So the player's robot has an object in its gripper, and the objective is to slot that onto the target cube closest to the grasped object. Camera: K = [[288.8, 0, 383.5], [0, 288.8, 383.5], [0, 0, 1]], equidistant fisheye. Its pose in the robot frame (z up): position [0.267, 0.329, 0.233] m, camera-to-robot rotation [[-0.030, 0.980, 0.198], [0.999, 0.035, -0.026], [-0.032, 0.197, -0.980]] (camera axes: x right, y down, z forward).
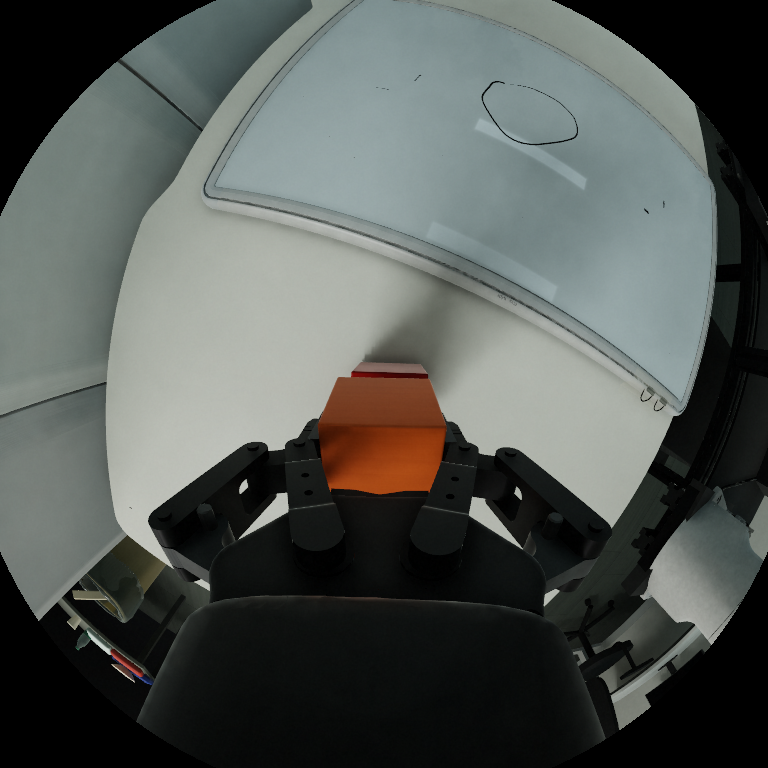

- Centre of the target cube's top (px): (388, 410)

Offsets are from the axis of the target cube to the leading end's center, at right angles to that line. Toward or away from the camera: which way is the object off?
Toward the camera

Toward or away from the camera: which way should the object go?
Away from the camera
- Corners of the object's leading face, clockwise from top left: (337, 376), (430, 378), (423, 453), (341, 451)
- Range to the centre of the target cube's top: 19.0 cm

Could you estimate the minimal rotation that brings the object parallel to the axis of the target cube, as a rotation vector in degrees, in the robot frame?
[2, -11, 0]

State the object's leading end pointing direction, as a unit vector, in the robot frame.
[-0.20, -0.03, -0.98]
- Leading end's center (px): (383, 417)
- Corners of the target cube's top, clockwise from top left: (350, 371), (428, 374), (423, 445), (350, 443)

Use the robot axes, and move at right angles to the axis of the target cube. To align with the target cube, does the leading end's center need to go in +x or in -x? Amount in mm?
3 mm +x

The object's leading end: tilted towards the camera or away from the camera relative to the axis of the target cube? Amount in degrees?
11° towards

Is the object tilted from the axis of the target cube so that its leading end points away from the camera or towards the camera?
Towards

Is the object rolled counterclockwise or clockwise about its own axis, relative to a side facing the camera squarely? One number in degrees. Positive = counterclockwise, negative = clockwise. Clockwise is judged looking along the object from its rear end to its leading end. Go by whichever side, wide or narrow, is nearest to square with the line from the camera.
1
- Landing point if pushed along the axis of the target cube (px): (384, 405)

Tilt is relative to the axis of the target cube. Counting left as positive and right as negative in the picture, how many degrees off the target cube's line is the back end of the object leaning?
-2°
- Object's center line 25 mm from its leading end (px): (382, 442)
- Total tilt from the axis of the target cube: 12°
